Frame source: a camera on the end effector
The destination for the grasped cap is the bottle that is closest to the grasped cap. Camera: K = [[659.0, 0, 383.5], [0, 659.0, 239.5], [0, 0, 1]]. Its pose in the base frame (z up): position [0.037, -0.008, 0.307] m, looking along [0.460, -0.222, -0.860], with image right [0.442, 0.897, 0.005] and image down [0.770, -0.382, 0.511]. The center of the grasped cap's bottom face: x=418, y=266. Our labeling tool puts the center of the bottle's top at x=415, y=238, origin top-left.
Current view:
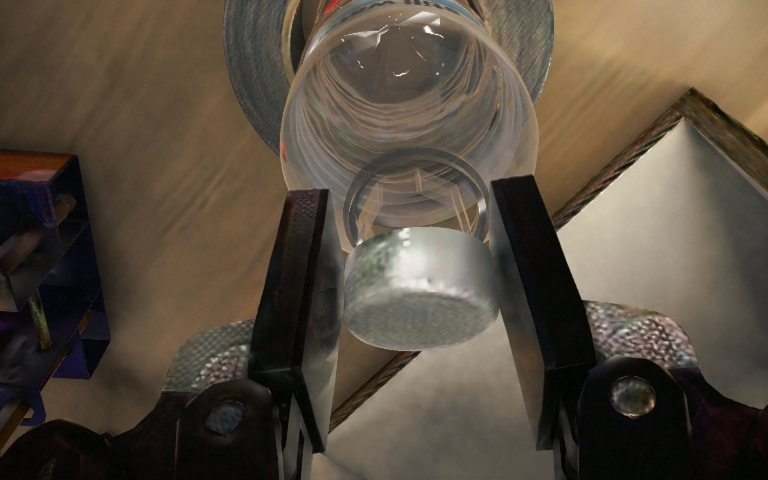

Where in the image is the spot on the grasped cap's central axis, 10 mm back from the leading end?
x=422, y=319
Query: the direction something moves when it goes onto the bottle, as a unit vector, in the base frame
[0.00, 0.00, -1.00]
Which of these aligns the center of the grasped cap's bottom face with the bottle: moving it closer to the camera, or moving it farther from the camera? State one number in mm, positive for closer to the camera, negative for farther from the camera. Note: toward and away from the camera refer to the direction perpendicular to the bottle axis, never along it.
0.2
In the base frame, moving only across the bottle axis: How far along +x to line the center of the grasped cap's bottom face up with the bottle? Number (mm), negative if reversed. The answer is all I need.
-0.2
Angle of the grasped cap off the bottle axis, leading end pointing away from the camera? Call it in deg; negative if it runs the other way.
-29
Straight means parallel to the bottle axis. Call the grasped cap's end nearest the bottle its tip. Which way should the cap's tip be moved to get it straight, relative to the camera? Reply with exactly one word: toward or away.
away
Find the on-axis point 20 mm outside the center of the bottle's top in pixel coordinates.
x=420, y=302
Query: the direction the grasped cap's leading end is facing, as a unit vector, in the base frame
[-0.45, 0.17, -0.88]
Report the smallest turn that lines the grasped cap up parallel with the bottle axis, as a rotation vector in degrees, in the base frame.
[-10, -27, 0]
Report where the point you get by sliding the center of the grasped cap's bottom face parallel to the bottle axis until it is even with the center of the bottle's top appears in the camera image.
x=415, y=239
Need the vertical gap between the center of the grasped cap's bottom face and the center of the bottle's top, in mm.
9.0 mm
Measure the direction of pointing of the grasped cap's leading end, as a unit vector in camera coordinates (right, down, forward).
[-0.05, -0.86, 0.51]
